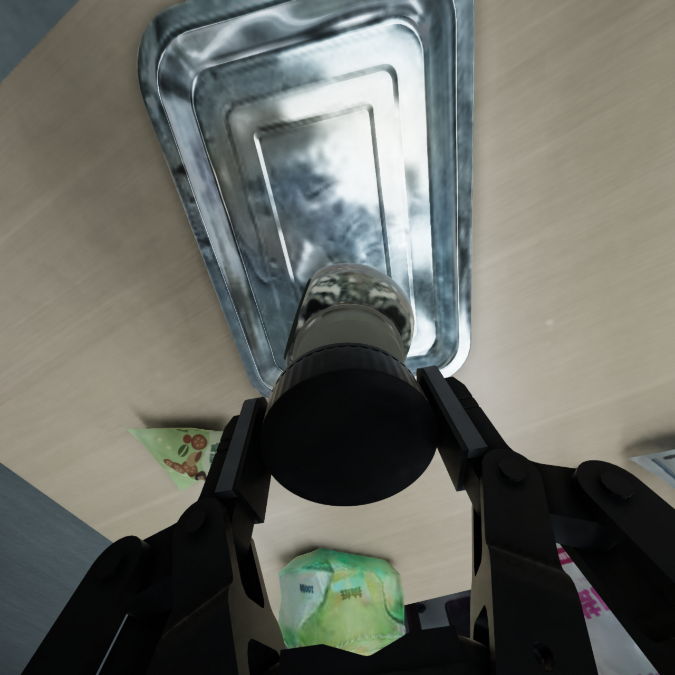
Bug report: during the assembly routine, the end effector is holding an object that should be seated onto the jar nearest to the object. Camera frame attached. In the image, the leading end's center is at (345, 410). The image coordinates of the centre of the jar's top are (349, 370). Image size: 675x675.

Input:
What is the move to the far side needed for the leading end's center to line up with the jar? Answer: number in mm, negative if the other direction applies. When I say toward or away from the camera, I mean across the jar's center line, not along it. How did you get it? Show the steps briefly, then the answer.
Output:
Leading end at (345, 410), jar at (349, 370)
Gap along the axis ≈ 26.1 mm
Pushed straight on, it lands at (345, 377)
Its miss has a component of 6.8 px to the far side
Scale that way ≈ 1.69 px/mm
Offset = 6.8 / 1.69 = 4.0 mm
Final answer: -4.0

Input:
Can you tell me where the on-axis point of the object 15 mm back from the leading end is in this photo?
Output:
(348, 437)

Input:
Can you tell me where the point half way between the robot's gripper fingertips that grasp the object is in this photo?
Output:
(343, 400)

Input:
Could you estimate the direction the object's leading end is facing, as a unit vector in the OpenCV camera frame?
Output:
[-0.04, -0.38, 0.92]

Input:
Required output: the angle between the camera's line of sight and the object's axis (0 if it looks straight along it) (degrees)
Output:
39°

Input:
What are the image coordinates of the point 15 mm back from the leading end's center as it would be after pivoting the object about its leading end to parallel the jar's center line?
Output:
(346, 437)
